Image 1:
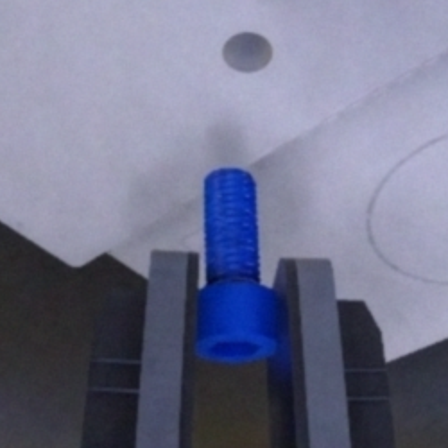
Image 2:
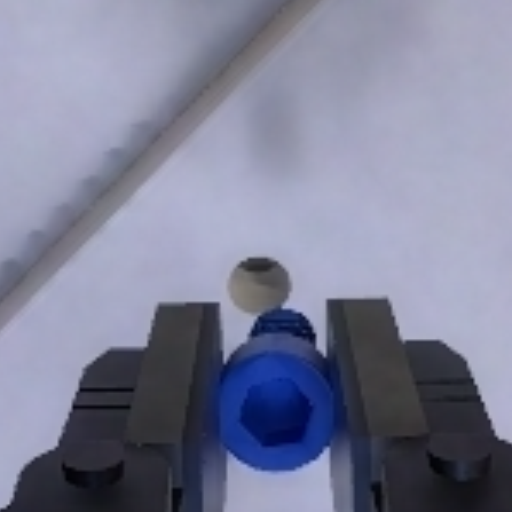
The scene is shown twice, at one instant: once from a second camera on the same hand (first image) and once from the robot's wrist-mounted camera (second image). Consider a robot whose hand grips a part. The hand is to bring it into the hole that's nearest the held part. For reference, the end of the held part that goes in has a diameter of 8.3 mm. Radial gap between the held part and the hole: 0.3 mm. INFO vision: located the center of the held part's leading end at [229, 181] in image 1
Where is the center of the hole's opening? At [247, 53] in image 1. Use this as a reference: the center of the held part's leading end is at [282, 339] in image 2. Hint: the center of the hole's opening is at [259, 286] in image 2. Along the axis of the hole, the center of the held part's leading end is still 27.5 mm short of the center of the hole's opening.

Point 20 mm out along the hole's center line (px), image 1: [248, 123]
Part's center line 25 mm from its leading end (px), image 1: [235, 327]
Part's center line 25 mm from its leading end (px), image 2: [275, 404]
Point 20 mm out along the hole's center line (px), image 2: [263, 354]
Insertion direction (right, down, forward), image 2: [0.00, -0.28, 0.96]
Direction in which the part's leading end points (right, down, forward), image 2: [0.07, -0.07, 0.99]
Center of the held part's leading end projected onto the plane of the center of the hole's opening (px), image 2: [274, 247]
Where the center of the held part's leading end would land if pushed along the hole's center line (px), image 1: [231, 78]
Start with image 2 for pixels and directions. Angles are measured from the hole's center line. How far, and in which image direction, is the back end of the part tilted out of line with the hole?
3° to the left
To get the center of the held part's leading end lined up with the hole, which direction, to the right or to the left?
Left
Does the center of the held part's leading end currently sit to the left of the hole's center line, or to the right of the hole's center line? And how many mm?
Right, 2.6 mm
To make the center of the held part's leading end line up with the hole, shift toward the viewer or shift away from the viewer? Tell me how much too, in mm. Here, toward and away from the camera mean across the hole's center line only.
Away, 5.9 mm
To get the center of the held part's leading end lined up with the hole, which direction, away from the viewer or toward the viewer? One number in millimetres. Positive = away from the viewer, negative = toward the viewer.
5.9
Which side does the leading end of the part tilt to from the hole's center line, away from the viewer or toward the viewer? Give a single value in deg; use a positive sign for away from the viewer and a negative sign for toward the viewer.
13
